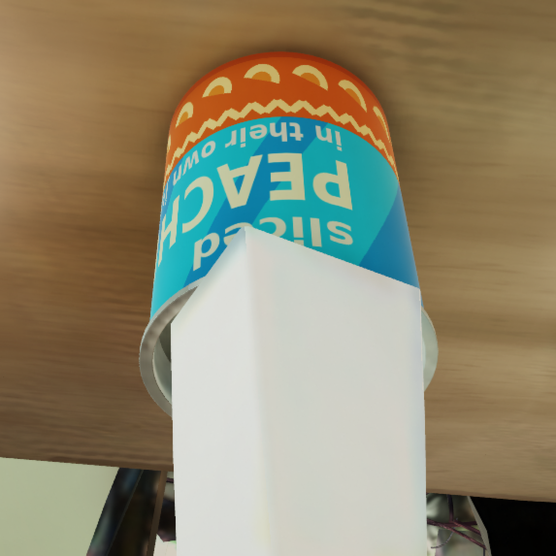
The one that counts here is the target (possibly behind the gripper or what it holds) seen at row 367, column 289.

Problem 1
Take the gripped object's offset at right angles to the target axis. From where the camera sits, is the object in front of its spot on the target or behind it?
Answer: in front
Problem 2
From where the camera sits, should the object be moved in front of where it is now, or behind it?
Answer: behind
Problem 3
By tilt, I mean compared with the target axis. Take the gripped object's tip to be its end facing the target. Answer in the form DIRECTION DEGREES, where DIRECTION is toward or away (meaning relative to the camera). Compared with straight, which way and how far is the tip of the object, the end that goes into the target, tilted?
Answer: toward 5
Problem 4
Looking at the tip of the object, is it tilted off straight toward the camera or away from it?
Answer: Toward
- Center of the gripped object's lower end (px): (290, 304)
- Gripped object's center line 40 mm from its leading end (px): (298, 506)
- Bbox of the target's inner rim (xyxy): [152, 275, 425, 441]
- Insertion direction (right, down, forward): [-0.05, -0.73, 0.68]
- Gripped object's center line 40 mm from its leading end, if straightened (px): (299, 496)
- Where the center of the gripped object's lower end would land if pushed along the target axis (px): (288, 266)
